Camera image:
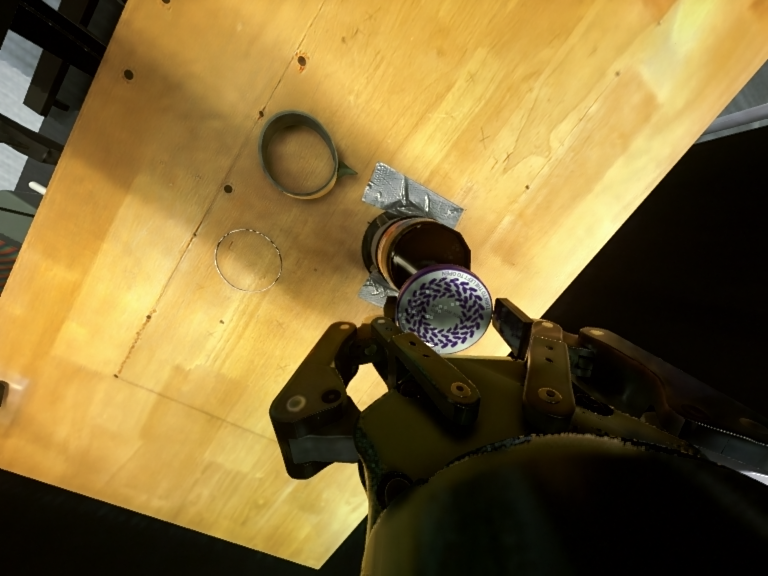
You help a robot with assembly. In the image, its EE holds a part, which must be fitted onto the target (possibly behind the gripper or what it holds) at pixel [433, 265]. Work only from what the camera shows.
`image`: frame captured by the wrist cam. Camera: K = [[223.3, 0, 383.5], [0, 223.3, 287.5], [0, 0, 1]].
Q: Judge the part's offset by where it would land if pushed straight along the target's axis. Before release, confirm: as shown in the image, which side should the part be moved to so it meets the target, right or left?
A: Left
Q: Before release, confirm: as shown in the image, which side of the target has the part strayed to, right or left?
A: Right
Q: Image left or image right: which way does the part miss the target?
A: Image right
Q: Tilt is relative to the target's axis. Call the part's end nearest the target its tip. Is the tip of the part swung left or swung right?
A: It's swung right.
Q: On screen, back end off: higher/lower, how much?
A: Lower, 4°
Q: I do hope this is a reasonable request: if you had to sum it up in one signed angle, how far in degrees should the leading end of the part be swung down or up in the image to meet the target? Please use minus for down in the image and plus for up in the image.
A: -4°
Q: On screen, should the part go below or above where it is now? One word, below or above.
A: above
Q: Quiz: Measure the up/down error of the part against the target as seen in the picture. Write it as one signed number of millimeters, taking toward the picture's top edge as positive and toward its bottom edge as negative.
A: -29.8 mm
